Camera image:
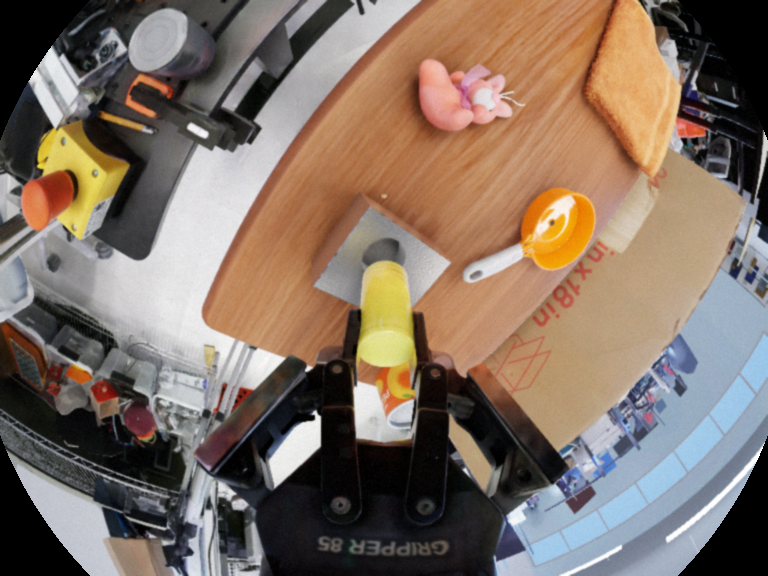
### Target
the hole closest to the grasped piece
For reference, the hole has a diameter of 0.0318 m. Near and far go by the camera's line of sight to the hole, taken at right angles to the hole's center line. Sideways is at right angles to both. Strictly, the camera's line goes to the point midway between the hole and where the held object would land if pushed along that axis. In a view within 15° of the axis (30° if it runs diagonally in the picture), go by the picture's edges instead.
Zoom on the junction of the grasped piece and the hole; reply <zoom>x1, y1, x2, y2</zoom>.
<zoom>320, 200, 500, 380</zoom>
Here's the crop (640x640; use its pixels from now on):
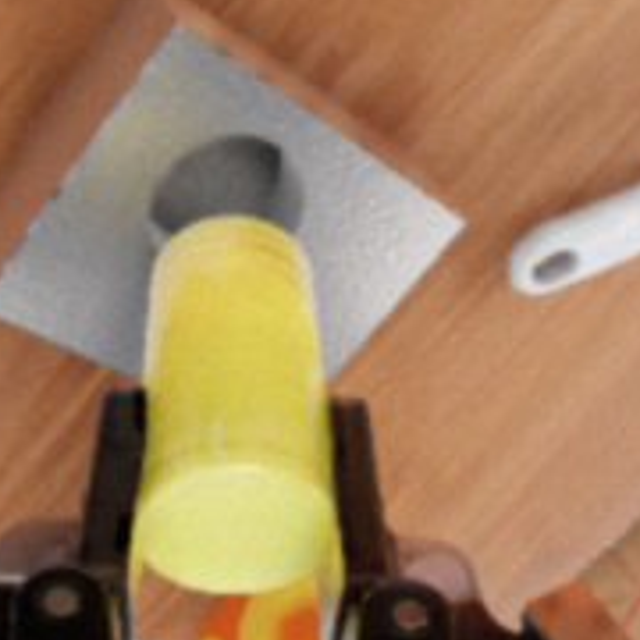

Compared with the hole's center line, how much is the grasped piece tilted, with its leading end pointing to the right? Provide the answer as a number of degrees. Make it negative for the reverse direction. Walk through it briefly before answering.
Leading end at (231, 280)
50 mm back along its center line: (234, 484)
If it were straight, that would be at (320, 461)
The difference has a component of 87.6 px to the left
At about 6.79 px/mm, that's 87.6 / 6.79 = 12.9 mm
Its back end leans asin(12.9 / 50) = 15° that way, so its leading end points to the right
So: 15

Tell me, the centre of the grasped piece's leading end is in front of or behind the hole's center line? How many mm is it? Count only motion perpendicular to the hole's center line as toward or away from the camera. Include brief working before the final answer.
Leading end at (231, 280), hole at (228, 208)
Gap along the axis ≈ 16.8 mm
Pushed straight in, it lands at (209, 235)
Its miss has a component of 14.8 px away from the viewer
Scale that way ≈ 4.25 px/mm
Offset = 14.8 / 4.25 = 3.5 mm
So: behind, 3.5 mm

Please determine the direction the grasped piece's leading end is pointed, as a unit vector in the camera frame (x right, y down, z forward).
[0.00, -0.62, 0.78]

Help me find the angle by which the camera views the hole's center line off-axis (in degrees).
33 deg
